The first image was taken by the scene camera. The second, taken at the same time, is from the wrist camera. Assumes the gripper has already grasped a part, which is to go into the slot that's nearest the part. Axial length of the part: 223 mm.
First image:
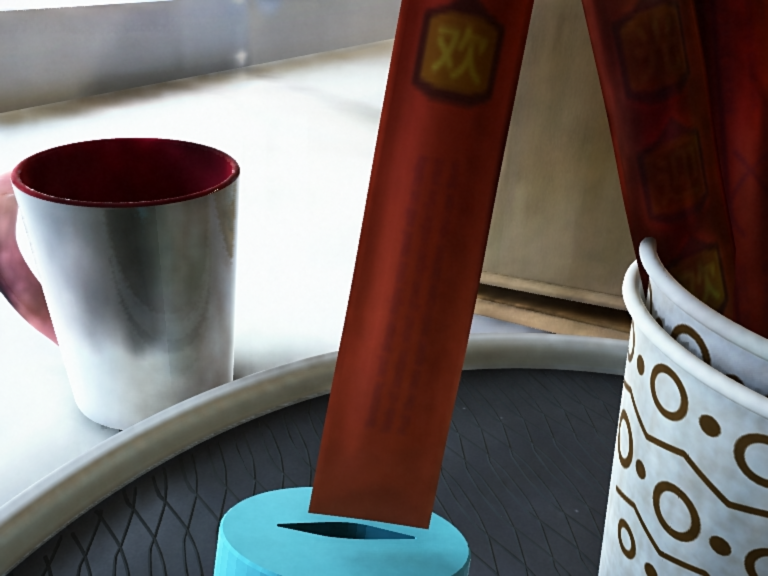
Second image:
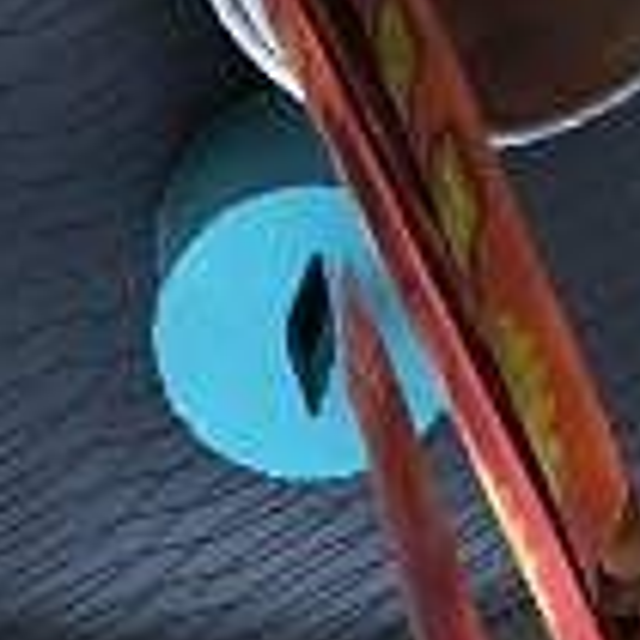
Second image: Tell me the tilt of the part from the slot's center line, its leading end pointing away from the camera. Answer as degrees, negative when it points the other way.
3

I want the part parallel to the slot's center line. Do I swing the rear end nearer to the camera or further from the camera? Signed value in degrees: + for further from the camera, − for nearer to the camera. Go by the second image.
3

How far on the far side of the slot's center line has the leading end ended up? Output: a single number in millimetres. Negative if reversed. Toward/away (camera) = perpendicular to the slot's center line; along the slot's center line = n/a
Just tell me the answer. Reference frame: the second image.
-3.1

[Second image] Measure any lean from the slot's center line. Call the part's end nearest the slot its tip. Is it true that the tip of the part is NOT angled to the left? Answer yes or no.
no

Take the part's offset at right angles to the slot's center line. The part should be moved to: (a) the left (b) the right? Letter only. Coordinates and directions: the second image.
a

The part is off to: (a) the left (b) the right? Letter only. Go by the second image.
b
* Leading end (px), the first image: x=368, y=520
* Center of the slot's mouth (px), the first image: x=346, y=530
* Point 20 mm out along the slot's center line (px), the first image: x=358, y=439
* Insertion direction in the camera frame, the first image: [-0.13, 0.99, 0.04]
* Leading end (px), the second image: x=343, y=324
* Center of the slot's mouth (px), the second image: x=311, y=337
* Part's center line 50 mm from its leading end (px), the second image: x=374, y=422
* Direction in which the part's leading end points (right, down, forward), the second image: [-0.01, -0.48, 0.88]
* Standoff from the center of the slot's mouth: 4.6 mm
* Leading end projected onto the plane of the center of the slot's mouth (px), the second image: x=342, y=315
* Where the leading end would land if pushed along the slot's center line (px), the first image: x=366, y=542

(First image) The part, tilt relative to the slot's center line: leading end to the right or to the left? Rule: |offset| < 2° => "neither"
Left

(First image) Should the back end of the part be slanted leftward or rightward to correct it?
It should be slanted leftward.
